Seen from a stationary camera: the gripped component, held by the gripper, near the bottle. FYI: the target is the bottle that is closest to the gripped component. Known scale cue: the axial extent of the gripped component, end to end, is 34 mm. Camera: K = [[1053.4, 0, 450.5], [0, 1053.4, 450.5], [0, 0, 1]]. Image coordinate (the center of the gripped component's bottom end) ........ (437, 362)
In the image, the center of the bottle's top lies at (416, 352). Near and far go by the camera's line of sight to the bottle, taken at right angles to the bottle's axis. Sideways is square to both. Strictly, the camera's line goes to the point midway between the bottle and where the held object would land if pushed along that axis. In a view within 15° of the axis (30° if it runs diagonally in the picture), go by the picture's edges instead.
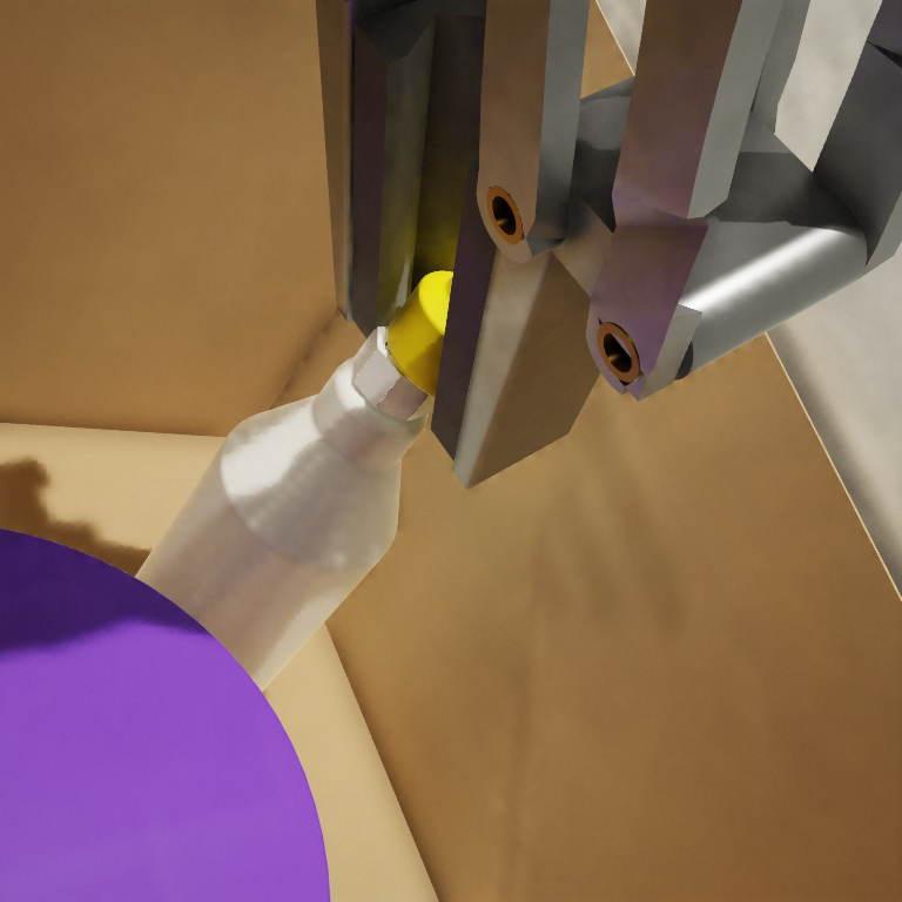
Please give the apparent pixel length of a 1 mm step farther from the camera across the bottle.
3.3
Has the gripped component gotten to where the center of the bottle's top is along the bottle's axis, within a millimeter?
yes
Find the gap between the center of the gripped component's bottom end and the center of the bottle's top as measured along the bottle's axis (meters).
0.000
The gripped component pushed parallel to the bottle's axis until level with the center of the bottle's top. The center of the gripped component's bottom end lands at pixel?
(436, 364)
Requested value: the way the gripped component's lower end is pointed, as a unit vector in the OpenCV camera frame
[-0.53, 0.62, 0.58]
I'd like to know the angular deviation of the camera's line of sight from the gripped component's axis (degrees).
58
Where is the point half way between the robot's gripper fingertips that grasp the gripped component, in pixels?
(451, 360)
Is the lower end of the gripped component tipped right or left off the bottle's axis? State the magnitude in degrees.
0°
